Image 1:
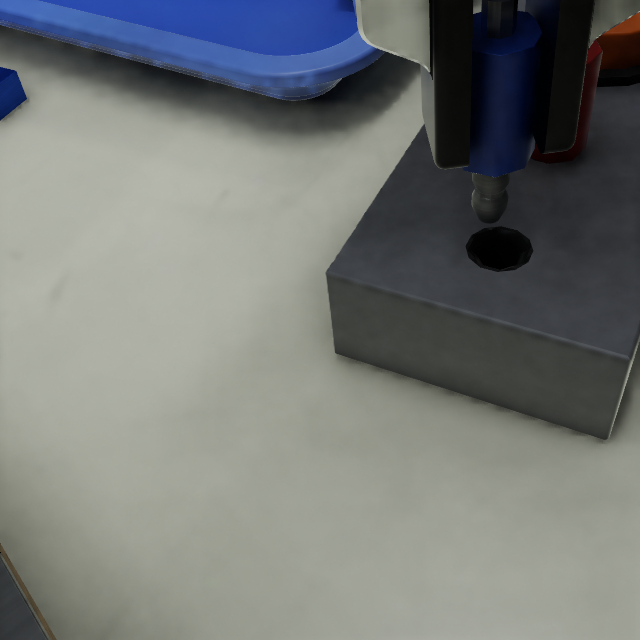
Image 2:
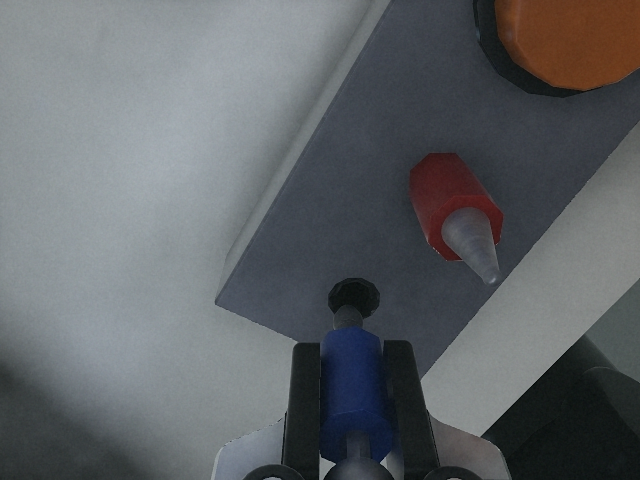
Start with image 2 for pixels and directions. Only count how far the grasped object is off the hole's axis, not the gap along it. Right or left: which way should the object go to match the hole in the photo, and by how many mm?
Right, 2.3 mm

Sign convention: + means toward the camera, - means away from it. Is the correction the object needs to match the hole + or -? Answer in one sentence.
The correction is -.

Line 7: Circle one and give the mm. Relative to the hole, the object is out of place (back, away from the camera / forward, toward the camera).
Forward, toward the camera, 2.1 mm
